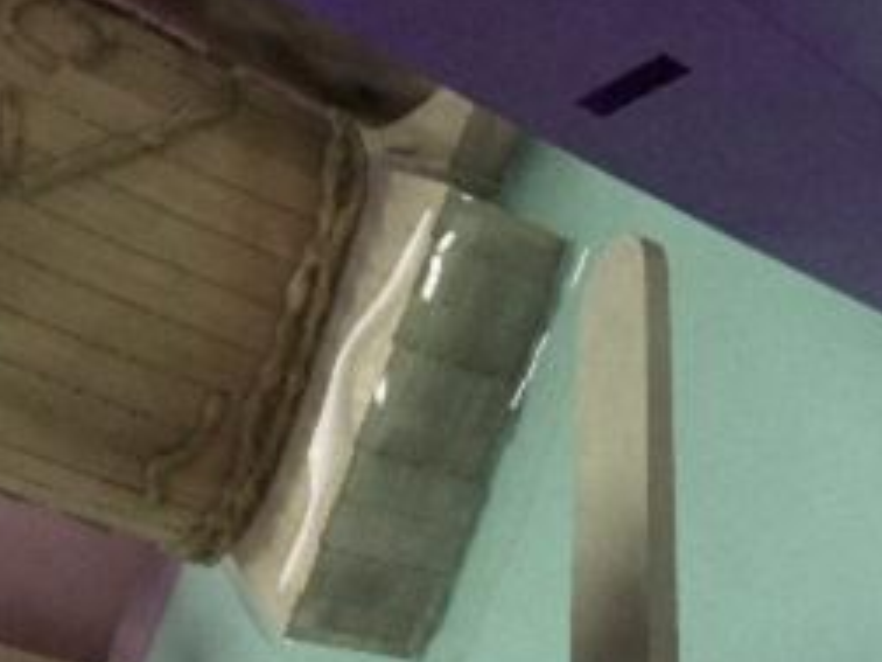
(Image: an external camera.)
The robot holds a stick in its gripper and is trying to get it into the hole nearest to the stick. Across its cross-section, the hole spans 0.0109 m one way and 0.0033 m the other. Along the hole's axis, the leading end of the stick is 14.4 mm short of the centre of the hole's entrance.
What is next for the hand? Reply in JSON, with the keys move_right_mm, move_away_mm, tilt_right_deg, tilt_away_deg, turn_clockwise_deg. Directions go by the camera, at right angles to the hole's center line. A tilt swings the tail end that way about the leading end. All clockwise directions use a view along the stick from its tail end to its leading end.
{"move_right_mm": -0.2, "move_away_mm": 0.1, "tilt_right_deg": -3, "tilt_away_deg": 9, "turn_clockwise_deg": 13}
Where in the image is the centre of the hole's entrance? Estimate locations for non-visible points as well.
(631, 87)
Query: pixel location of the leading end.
(622, 243)
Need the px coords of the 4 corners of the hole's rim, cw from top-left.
(573, 102), (664, 52), (692, 70), (601, 118)
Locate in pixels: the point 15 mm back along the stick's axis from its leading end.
(621, 425)
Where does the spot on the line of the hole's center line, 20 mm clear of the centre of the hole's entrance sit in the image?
(614, 312)
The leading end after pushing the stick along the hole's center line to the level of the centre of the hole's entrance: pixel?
(634, 87)
